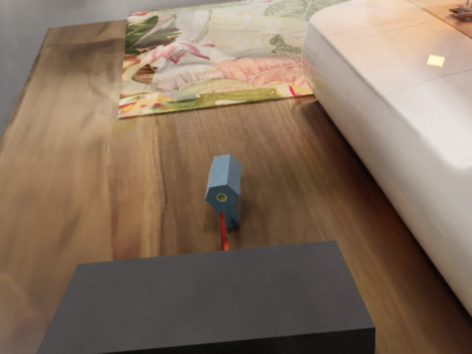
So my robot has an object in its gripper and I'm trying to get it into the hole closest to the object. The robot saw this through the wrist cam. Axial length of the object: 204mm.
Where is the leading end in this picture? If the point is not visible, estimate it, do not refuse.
(221, 212)

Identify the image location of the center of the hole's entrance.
(221, 197)

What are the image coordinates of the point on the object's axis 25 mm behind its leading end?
(223, 242)

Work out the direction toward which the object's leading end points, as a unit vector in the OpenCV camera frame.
[-0.08, -0.61, 0.79]

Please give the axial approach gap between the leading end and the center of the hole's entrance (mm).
9.9 mm

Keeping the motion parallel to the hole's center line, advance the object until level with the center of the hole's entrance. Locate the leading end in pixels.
(222, 202)

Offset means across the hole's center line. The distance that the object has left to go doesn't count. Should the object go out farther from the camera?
No

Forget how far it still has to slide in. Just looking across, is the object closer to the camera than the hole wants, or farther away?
farther away

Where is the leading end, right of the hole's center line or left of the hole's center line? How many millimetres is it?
Right, 0.7 mm

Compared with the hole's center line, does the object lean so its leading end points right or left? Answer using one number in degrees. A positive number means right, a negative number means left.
-8
